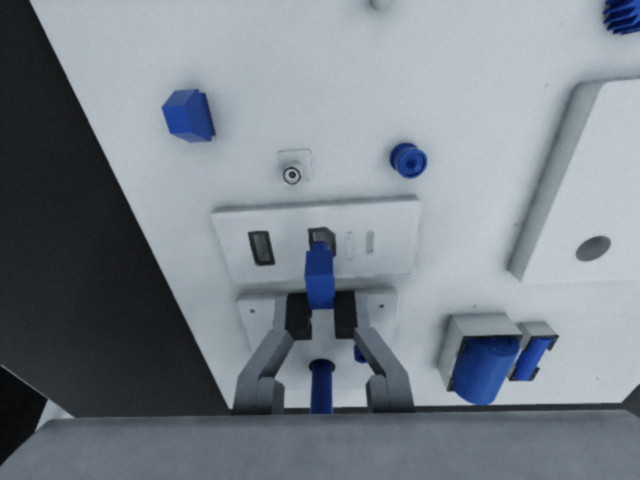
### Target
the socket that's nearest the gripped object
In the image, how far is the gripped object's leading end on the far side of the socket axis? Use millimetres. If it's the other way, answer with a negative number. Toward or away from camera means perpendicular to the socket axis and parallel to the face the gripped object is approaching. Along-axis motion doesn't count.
-6
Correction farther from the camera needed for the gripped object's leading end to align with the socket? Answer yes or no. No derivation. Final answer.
yes
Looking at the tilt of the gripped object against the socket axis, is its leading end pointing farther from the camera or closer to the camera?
closer
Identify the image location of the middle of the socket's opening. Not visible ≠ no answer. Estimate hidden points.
(322, 245)
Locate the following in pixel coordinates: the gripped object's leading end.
(321, 254)
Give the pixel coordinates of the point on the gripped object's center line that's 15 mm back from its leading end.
(321, 274)
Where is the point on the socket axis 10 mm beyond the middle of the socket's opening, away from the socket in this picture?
(322, 254)
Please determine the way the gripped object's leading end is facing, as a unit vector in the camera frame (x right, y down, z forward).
[0.01, -0.58, 0.81]
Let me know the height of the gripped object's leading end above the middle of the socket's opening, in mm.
19
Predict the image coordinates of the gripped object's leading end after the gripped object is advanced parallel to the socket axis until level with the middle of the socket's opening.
(321, 236)
